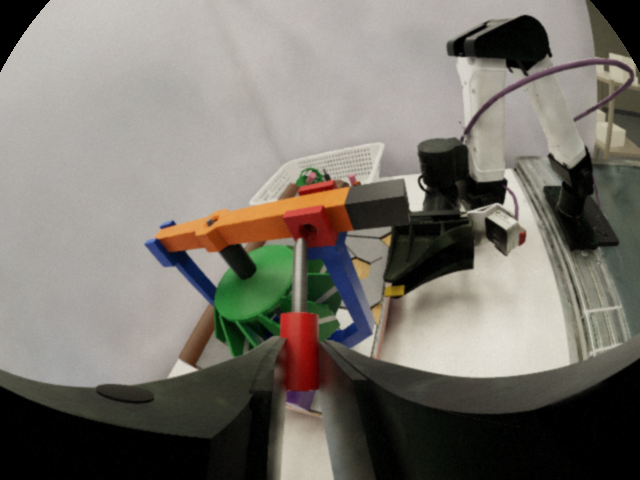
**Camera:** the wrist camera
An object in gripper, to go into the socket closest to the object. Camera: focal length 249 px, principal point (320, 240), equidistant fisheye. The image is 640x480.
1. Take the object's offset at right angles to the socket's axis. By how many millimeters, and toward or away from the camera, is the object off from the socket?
3.4 mm away from the camera.
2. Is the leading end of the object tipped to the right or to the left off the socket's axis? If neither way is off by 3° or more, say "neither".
left
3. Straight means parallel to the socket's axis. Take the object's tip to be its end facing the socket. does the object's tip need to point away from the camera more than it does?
yes
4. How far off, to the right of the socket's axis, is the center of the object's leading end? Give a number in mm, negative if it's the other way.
-1.6
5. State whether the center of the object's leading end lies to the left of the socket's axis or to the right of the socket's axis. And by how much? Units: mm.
1.6 mm left
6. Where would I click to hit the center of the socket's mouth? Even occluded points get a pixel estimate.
(308, 231)
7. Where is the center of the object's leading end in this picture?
(300, 239)
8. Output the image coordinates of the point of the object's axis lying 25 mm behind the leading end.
(299, 297)
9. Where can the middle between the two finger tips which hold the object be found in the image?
(300, 336)
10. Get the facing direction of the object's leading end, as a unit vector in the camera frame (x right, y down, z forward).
[-0.01, -0.90, 0.44]
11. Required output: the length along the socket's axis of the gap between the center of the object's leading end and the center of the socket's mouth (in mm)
2.6
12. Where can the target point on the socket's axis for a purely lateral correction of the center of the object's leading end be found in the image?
(306, 235)
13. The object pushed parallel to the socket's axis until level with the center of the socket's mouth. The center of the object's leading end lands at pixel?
(302, 235)
